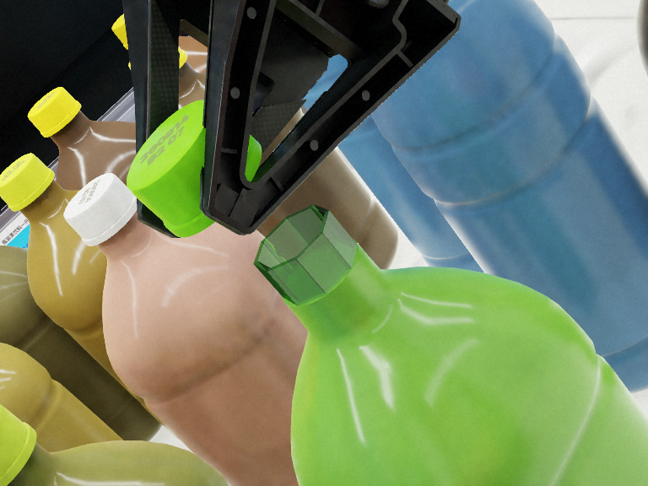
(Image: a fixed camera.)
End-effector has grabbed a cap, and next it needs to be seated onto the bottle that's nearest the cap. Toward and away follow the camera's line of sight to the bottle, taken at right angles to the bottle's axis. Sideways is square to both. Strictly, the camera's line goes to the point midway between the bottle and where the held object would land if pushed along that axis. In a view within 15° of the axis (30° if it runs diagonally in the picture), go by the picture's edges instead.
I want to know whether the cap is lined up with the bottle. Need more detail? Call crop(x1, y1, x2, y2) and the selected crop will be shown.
crop(130, 100, 420, 390)
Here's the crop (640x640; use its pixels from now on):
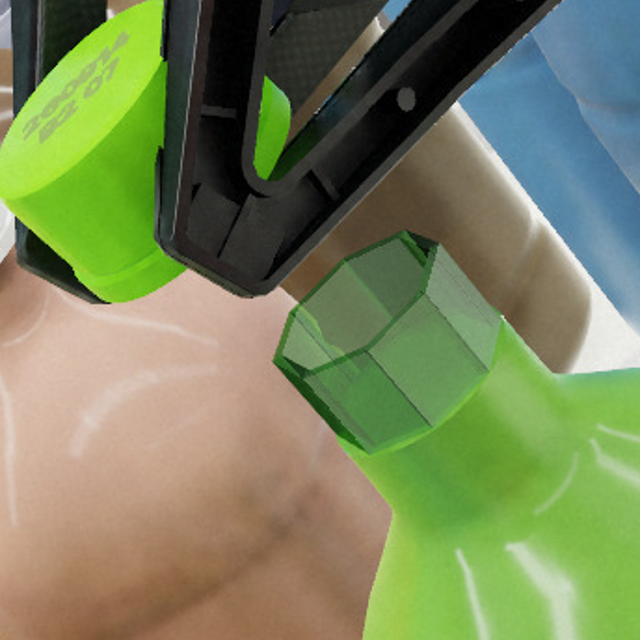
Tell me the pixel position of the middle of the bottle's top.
[355, 302]
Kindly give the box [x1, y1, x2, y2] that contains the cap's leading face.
[92, 87, 290, 303]
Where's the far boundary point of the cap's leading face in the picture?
[158, 155]
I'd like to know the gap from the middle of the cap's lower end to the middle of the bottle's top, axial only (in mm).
26.6 mm
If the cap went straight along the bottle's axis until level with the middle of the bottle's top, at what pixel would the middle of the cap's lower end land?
[322, 347]
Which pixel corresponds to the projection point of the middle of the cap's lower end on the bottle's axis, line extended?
[225, 149]
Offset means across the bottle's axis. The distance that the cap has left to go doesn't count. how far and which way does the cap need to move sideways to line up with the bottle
6.6 mm right
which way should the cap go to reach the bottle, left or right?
right
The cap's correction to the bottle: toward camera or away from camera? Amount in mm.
Away from camera, 3.6 mm.
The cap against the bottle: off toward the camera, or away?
toward the camera
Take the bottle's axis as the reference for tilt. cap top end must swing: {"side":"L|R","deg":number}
{"side":"R","deg":7}
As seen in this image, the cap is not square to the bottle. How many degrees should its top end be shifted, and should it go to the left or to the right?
7 degrees, to the right
